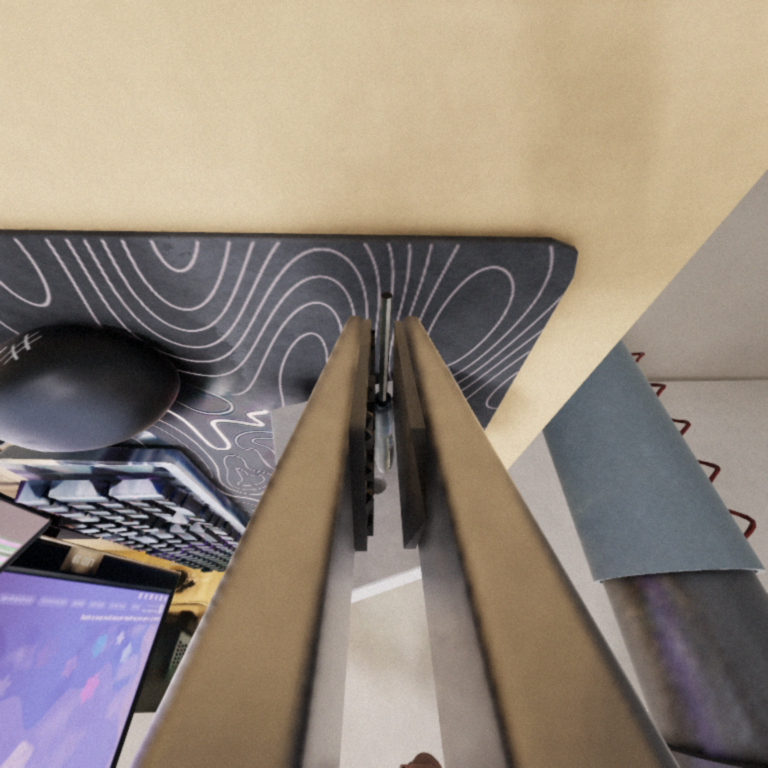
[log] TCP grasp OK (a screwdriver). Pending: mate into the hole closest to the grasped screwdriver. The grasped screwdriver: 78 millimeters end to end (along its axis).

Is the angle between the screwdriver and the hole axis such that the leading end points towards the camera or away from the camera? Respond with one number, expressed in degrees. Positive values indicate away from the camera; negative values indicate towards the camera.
-1
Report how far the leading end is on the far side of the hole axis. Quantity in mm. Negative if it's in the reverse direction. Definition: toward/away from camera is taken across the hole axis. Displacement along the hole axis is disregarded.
3.0
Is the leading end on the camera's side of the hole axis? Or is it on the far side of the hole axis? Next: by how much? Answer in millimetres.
Far side, 3.0 mm
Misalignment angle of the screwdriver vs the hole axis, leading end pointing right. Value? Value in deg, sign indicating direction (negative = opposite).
0
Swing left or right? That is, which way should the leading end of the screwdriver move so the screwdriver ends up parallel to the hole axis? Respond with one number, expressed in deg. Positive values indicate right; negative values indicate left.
0
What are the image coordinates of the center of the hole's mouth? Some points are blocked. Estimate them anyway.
[376, 484]
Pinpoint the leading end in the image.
[384, 467]
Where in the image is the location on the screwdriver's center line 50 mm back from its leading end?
[384, 387]
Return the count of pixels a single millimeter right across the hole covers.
2.5
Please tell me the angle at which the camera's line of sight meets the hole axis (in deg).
19 deg
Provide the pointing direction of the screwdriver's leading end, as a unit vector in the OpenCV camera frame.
[0.00, 0.61, 0.79]
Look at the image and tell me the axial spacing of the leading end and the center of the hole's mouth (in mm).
9.7 mm
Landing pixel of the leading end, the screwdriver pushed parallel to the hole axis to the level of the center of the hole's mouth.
[384, 476]
